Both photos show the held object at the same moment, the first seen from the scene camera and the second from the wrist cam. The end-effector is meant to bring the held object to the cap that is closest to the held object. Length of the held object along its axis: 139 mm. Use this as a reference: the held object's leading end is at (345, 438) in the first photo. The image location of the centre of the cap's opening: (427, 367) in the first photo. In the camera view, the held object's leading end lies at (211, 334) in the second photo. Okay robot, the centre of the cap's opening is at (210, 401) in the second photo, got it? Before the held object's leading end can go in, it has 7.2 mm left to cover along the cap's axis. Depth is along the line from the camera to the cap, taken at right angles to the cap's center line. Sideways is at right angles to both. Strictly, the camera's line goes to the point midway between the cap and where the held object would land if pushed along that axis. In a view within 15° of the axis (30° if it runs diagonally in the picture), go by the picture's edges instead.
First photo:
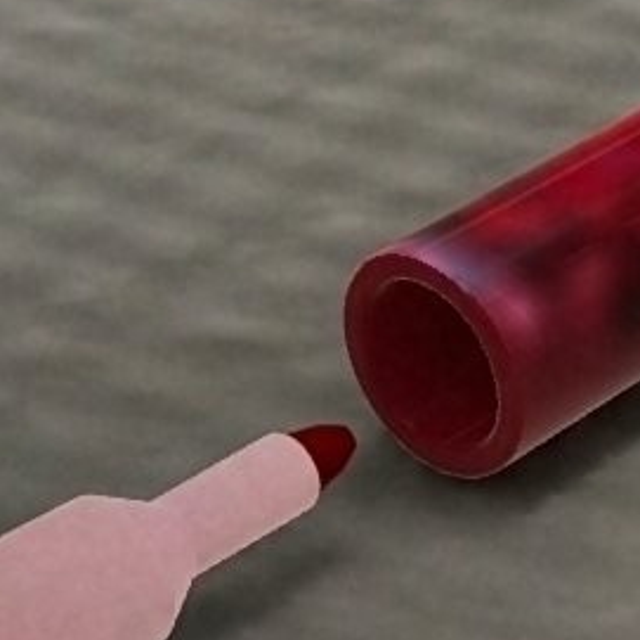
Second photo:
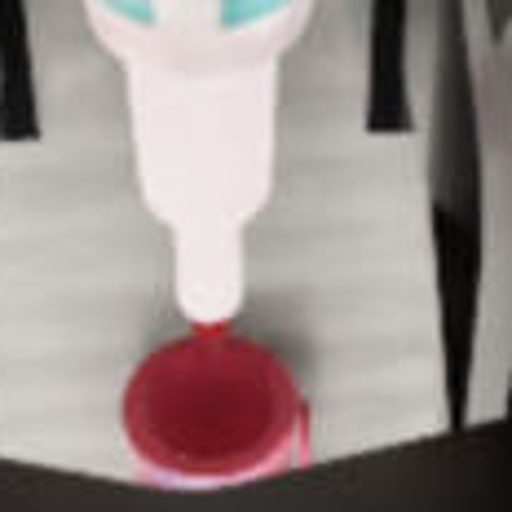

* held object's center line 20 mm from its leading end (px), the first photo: (104, 578)
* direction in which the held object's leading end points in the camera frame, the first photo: [0.67, -0.39, 0.63]
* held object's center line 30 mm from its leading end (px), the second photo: (201, 77)
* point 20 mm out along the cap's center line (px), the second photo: (201, 249)
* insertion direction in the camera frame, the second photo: [0.03, 0.73, 0.68]
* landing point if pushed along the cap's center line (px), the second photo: (214, 385)
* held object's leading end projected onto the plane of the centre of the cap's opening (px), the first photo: (426, 389)

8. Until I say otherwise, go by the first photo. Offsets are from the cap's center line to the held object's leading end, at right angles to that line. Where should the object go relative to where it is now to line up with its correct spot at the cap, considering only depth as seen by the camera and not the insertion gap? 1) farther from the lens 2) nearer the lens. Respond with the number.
2
